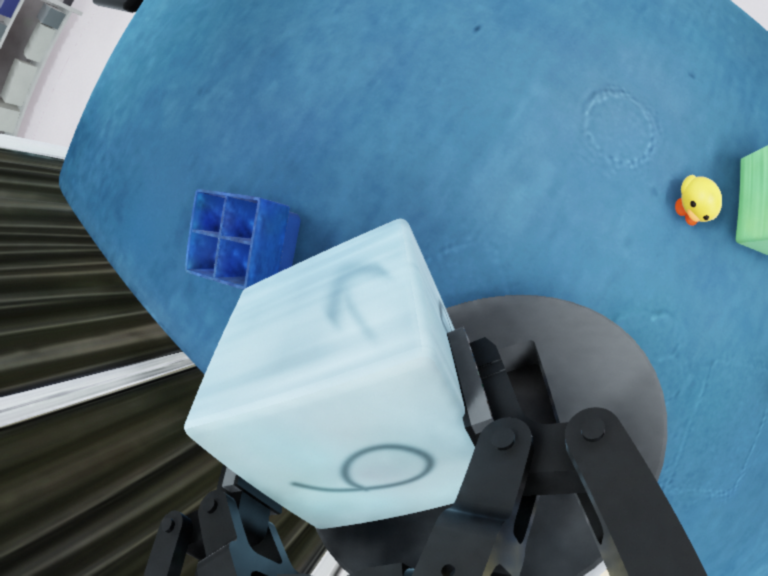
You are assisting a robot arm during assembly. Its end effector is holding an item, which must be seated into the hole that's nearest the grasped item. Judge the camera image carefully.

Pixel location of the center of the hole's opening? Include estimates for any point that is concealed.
x=471, y=417
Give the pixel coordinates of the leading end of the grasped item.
x=398, y=437
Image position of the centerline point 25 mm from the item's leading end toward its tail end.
x=372, y=402
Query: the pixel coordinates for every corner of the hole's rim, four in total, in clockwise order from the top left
x=397, y=376, x=533, y=338, x=572, y=470, x=389, y=506
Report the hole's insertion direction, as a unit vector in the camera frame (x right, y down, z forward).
[0.40, 0.77, 0.49]
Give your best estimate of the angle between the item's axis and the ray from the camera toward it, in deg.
39.3
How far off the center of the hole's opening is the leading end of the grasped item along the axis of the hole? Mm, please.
15.8 mm
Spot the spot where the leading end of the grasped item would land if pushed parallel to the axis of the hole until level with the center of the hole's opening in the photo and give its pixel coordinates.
x=411, y=455
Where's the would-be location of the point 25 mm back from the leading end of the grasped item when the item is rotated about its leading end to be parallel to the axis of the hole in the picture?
x=371, y=401
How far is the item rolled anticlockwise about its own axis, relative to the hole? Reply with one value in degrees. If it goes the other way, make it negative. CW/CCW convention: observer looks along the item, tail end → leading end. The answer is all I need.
6.7
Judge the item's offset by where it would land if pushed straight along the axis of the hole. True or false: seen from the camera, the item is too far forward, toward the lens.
True
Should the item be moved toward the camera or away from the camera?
away from the camera
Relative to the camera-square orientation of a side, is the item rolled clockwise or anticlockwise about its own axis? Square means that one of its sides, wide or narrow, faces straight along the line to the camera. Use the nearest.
clockwise
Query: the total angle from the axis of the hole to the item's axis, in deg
0.7
